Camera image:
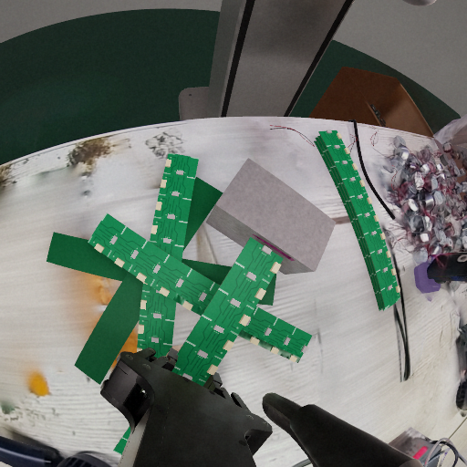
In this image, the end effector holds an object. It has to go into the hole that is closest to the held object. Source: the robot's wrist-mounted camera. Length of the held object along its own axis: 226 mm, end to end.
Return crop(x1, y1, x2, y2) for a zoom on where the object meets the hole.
crop(180, 180, 380, 380)
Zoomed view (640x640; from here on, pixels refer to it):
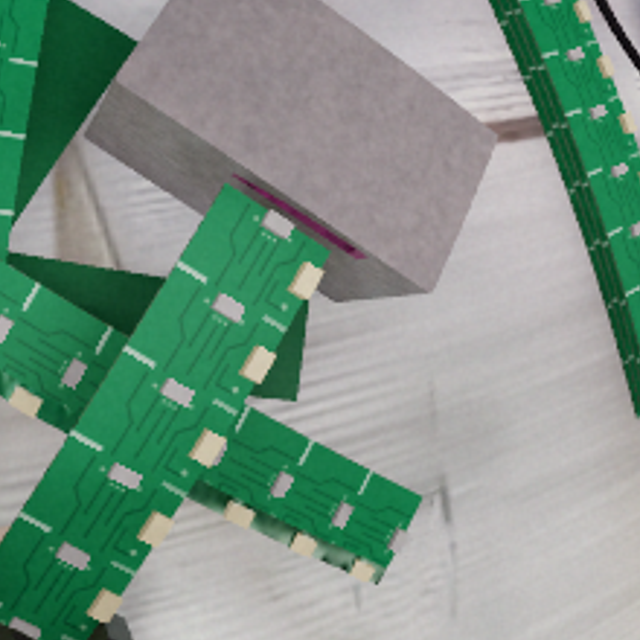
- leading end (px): x=280, y=217
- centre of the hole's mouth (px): x=300, y=216
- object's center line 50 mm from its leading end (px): x=170, y=402
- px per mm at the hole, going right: 4.2
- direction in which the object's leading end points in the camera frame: [0.52, -0.82, 0.23]
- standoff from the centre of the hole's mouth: 2.8 mm
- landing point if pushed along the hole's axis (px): x=285, y=207

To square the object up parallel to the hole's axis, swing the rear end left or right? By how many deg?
right, 1 degree

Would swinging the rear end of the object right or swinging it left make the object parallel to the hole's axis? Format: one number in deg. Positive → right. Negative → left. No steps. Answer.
1

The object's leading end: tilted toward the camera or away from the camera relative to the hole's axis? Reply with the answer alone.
toward

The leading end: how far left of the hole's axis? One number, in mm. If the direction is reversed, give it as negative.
4.1
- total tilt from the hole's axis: 4 degrees
